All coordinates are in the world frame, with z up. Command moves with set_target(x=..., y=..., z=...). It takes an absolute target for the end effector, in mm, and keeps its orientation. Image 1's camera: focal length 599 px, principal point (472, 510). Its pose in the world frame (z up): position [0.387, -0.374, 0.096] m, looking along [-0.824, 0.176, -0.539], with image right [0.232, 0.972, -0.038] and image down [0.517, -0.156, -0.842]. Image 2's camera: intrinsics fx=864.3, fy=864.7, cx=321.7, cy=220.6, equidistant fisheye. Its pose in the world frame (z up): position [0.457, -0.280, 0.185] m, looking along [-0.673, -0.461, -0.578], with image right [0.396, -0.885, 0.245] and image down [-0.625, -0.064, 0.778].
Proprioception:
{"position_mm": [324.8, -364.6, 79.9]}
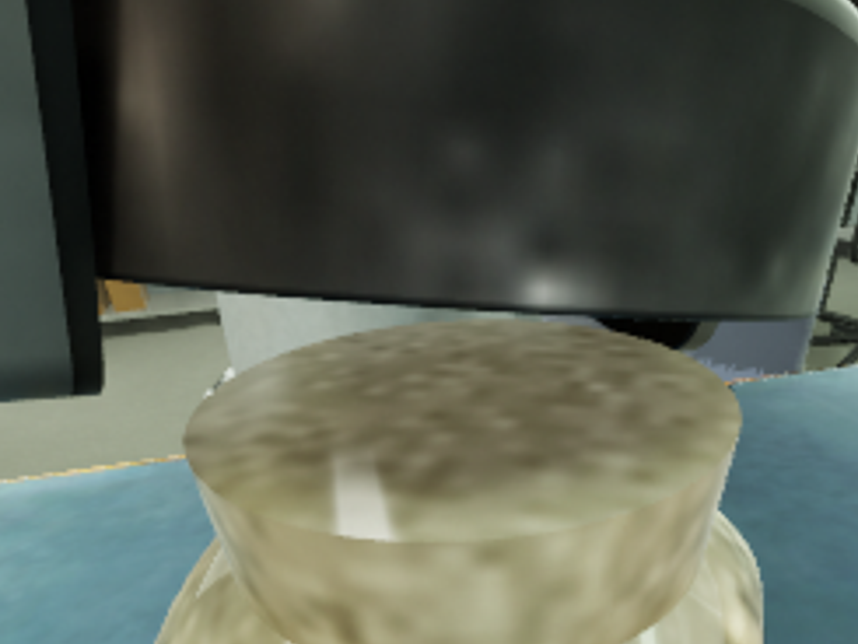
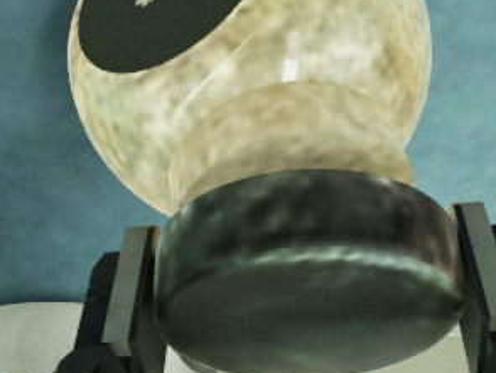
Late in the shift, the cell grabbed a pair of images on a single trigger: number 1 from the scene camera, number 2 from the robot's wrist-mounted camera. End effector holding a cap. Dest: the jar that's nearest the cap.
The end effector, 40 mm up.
set_target(x=324.8, y=-364.6, z=119.9)
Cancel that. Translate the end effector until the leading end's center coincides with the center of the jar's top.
set_target(x=326.8, y=-363.9, z=69.9)
